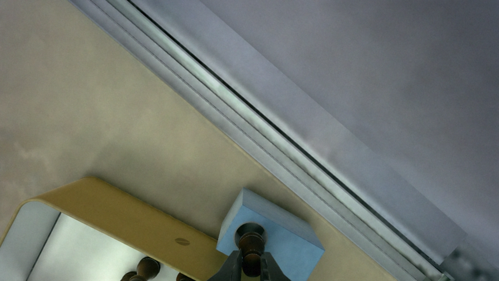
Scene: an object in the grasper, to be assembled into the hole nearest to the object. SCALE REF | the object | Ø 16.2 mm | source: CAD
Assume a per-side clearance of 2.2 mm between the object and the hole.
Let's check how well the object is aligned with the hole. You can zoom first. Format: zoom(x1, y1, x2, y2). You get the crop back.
zoom(210, 181, 310, 281)
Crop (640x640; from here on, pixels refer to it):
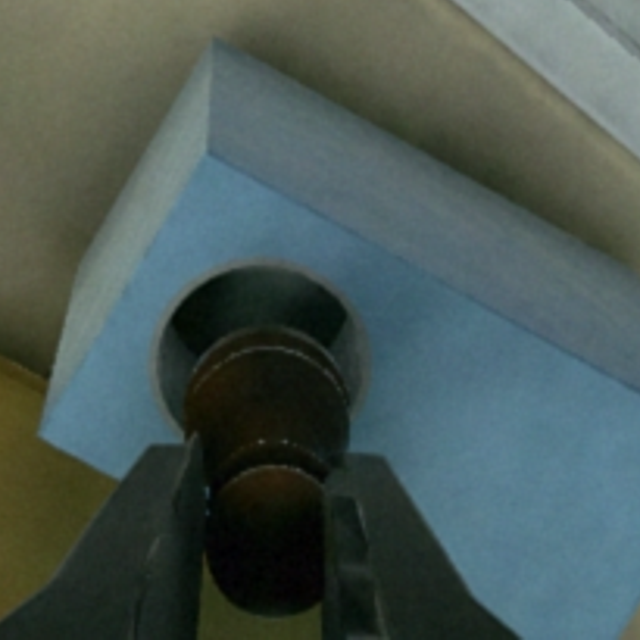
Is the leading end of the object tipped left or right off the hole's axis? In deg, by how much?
Left, 1°
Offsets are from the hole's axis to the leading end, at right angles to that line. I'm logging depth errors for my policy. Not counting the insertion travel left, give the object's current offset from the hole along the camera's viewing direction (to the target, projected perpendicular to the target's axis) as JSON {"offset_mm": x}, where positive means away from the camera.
{"offset_mm": 2}
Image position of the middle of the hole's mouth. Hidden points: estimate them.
[260, 365]
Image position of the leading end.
[265, 396]
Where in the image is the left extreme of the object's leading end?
[185, 399]
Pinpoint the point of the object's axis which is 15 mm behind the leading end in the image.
[270, 482]
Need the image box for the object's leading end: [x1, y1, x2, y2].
[186, 320, 345, 472]
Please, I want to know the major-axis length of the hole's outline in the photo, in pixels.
207 px
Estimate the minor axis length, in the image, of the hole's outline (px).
197 px
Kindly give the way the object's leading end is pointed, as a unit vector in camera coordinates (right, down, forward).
[-0.02, -0.09, 1.00]
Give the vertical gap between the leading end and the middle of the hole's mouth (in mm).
2 mm
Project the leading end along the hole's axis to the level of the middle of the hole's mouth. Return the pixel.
[265, 388]
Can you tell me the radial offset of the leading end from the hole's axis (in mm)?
2 mm
